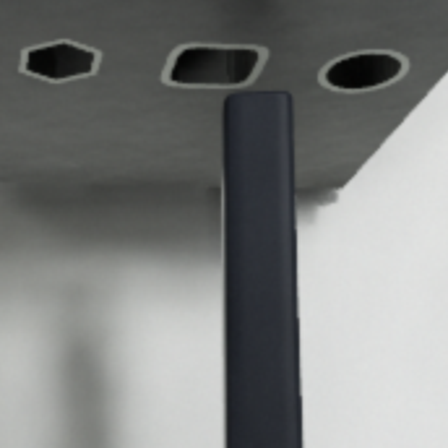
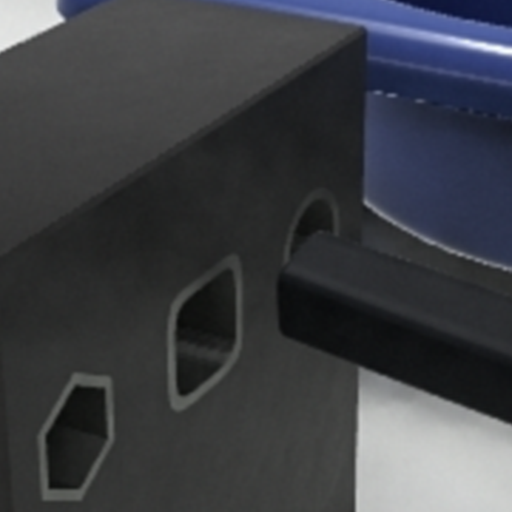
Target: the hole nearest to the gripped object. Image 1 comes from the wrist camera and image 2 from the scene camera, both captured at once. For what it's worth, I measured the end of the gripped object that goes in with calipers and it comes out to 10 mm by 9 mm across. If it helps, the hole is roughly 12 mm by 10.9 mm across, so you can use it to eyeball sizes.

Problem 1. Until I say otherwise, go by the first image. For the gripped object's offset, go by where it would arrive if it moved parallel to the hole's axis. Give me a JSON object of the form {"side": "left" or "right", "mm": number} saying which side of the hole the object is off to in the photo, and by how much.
{"side": "right", "mm": 5.9}
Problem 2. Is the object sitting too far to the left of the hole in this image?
No
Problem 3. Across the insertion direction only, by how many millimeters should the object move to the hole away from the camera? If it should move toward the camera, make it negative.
+4.1 mm
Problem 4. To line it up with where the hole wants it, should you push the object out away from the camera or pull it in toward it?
Push out
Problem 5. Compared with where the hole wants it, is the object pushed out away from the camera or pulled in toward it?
Pulled in
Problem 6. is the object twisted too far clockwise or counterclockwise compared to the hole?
counterclockwise
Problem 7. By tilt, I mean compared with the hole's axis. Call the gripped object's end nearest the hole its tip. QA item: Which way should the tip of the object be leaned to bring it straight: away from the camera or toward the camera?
The tip should be leaned 4.8° away from the camera.
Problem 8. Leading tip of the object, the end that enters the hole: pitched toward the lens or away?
Toward the lens
